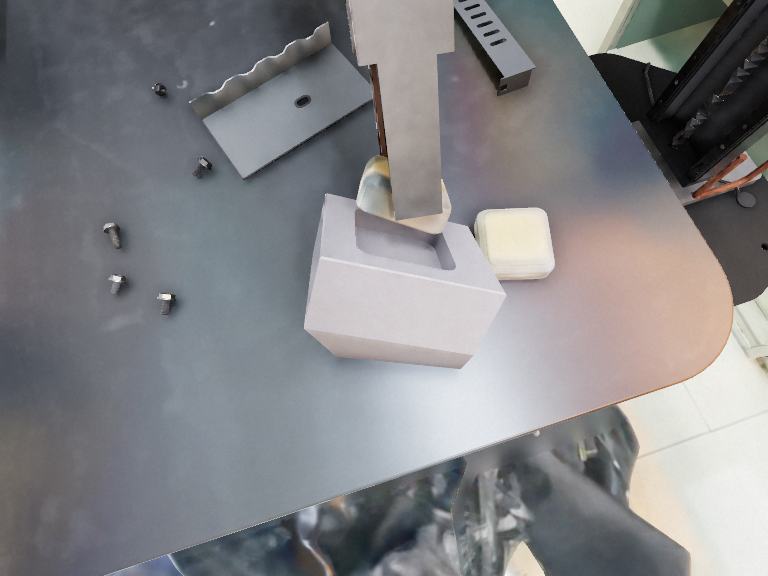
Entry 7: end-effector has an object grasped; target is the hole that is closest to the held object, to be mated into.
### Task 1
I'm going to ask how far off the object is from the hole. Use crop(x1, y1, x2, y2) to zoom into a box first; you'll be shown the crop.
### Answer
crop(350, 110, 520, 280)
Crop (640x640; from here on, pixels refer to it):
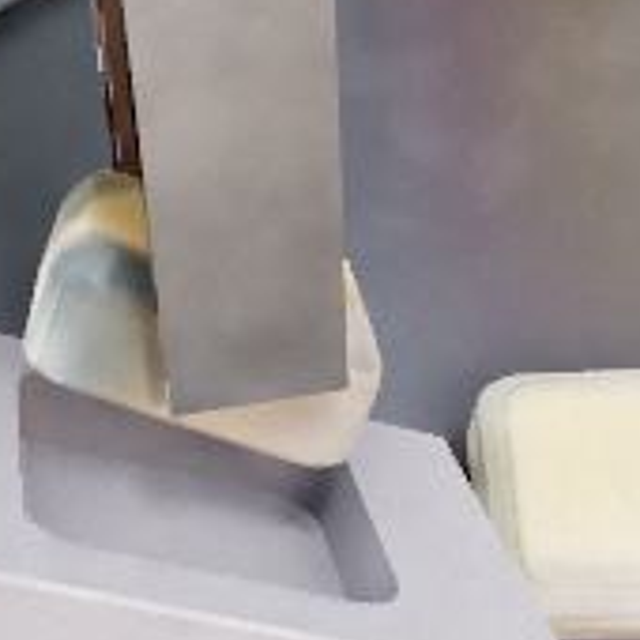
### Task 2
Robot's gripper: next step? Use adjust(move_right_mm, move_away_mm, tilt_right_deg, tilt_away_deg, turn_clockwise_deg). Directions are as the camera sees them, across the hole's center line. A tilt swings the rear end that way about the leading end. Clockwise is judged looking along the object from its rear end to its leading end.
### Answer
adjust(5.1, -18.9, -3, -2, -6)
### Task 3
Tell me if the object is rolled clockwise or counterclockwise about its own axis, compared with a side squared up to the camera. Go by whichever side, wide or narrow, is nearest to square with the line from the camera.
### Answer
counterclockwise
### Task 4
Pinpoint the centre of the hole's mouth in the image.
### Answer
[199, 479]
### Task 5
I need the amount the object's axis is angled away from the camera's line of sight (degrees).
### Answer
71 deg
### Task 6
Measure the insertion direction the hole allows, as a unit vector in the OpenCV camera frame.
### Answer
[-0.27, 0.80, 0.53]
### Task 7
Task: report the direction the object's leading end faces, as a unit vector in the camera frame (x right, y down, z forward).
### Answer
[-0.33, 0.80, 0.50]
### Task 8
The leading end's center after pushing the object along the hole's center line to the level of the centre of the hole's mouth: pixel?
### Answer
[174, 391]
